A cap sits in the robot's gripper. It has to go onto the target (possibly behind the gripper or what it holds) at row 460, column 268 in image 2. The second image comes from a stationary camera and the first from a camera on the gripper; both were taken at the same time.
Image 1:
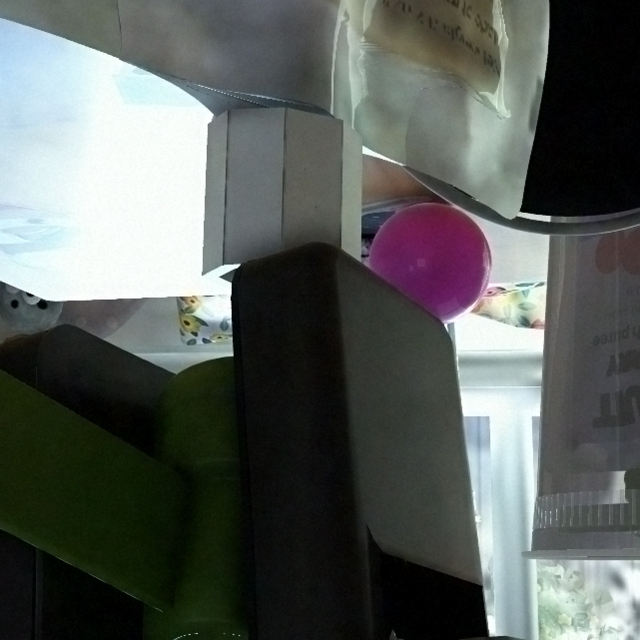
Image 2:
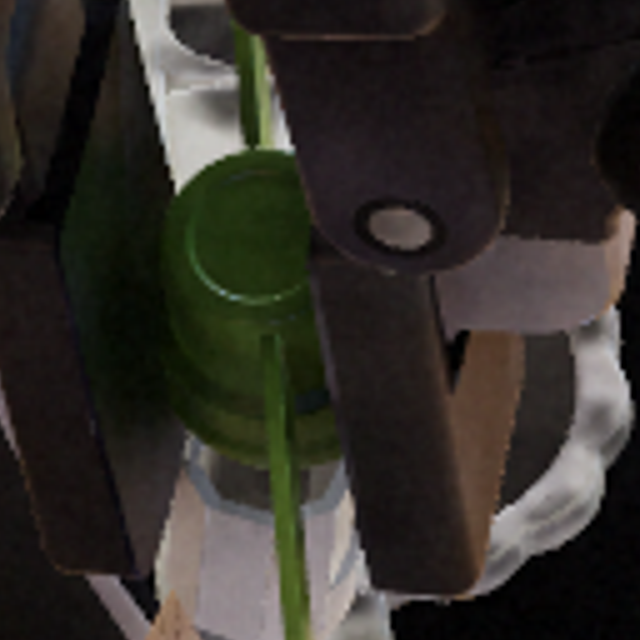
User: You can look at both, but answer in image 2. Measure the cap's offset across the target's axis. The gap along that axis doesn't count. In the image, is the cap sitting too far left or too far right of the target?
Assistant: Right
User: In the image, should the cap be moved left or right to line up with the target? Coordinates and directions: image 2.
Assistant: Left
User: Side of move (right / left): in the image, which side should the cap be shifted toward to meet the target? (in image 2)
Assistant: Left
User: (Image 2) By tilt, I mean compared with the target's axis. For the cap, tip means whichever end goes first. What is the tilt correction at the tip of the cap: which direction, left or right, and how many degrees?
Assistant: Left, 8°
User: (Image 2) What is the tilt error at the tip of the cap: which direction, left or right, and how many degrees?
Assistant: Right, 8°
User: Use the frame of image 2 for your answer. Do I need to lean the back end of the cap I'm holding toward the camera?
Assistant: No.
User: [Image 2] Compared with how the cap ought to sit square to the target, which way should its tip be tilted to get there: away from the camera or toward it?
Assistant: Toward it
